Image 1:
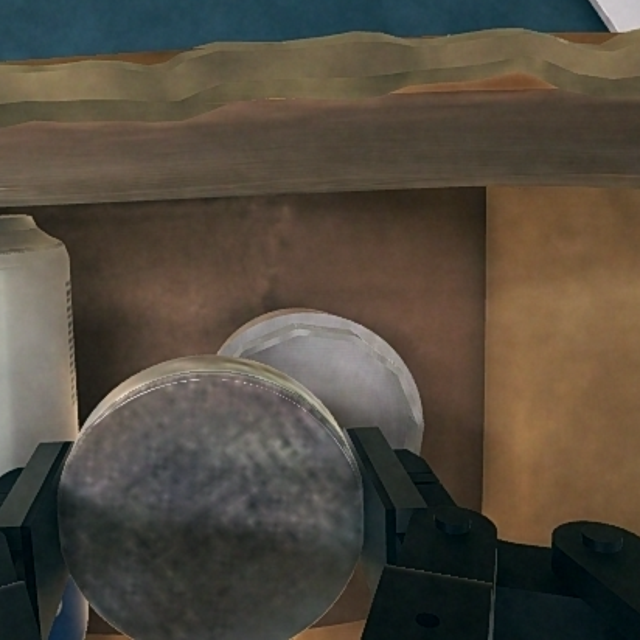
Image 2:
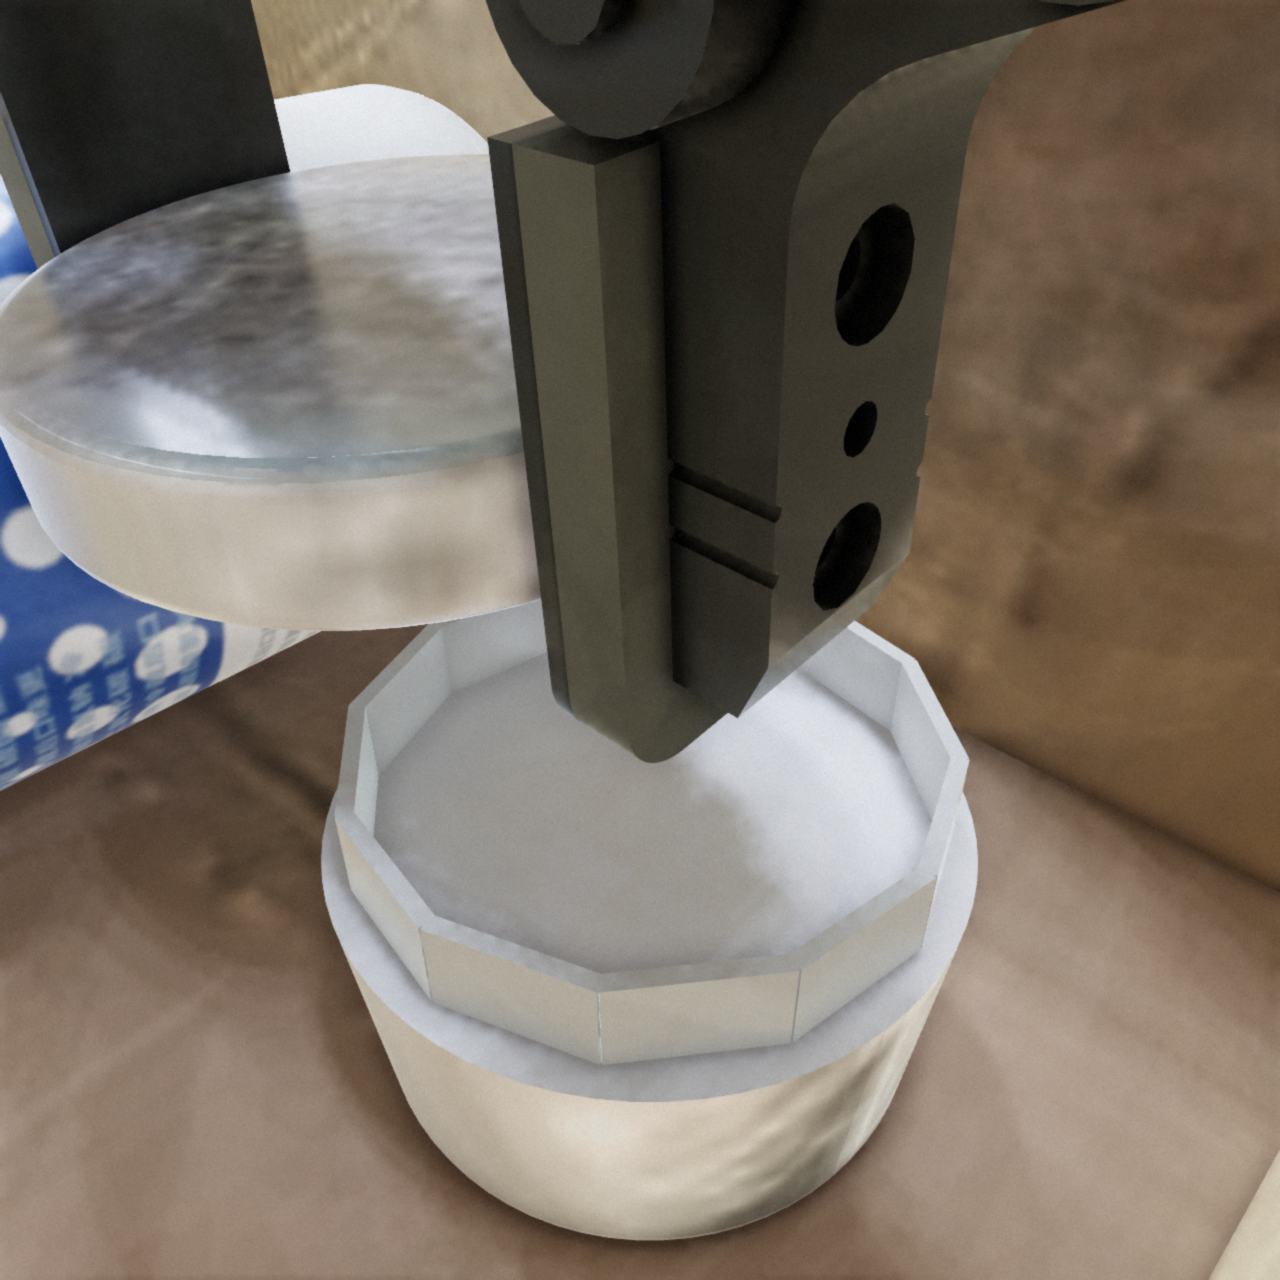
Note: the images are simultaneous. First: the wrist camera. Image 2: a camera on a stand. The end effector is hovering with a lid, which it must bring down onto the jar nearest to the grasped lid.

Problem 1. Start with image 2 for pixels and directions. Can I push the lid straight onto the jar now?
Not yet. Swing the lid's tail end 2 degrees to the right and 3 degrees away from the viewer, pivoting on its leading end. Move the lid 17 mm to the right and 15 mm toward the viewer. Then push it straight on.
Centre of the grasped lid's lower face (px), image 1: [210, 492]
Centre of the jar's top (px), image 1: [311, 438]
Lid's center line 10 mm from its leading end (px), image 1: [210, 517]
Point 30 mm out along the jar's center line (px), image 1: [332, 492]
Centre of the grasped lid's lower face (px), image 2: [417, 413]
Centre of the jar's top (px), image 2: [650, 731]
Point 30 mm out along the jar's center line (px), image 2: [650, 380]
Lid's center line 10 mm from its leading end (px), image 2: [395, 290]
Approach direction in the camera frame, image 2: [0.00, 0.81, 0.59]
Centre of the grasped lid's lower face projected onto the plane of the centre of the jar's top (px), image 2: [446, 634]
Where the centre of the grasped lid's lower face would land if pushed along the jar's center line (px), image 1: [212, 453]
